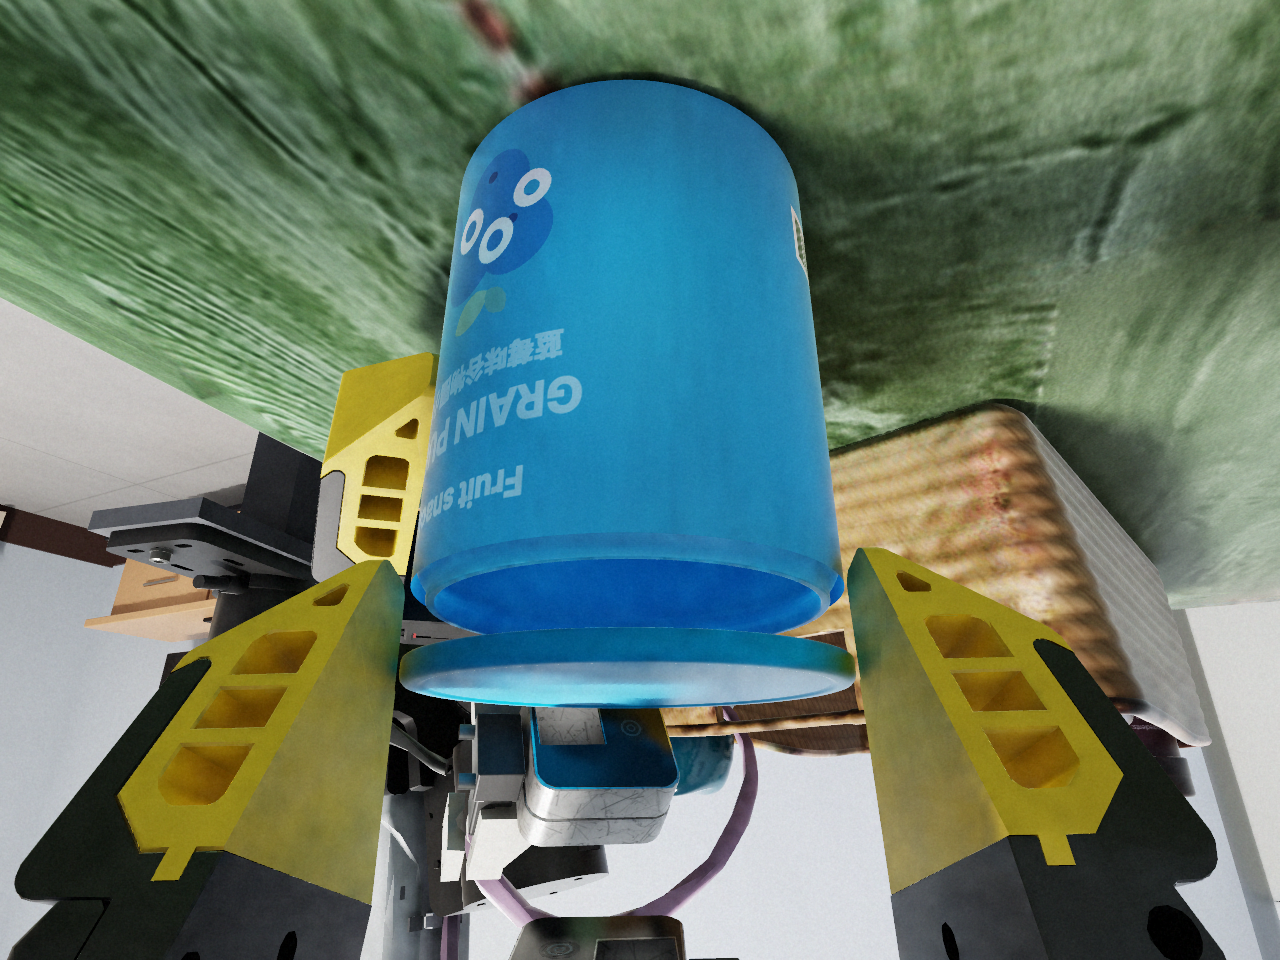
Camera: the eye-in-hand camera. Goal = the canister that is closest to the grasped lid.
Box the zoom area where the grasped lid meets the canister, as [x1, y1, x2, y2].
[220, 250, 930, 960]
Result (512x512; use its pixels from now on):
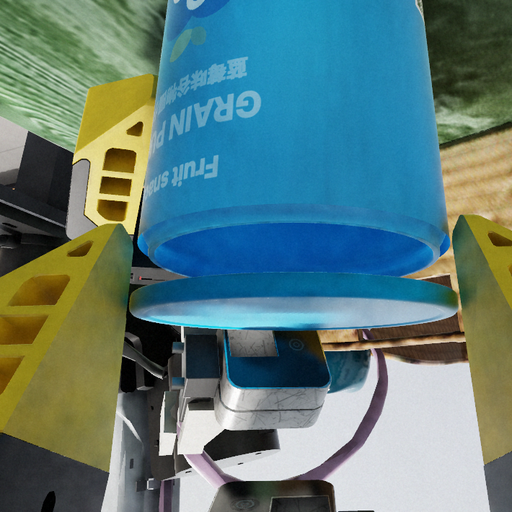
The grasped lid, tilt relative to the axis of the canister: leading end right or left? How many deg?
0 deg
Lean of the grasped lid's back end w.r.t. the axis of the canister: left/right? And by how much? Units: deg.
0 deg
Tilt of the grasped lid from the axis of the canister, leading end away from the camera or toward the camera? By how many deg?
1 deg toward
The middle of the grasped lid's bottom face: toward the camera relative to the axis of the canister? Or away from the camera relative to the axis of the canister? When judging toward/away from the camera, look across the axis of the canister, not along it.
Away
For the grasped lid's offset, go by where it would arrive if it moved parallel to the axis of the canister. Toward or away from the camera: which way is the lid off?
Away from the camera
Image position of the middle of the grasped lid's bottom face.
[294, 300]
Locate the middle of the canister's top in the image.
[294, 262]
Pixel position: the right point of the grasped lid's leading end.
[450, 300]
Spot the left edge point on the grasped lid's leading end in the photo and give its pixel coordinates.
[137, 300]
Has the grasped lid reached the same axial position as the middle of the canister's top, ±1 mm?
No
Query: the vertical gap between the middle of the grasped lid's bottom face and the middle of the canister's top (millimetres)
11
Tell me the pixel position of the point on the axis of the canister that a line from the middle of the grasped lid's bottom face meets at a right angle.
[294, 296]
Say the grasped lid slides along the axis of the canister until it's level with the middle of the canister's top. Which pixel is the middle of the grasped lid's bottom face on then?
[294, 267]
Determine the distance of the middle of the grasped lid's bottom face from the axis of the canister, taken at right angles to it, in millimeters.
7
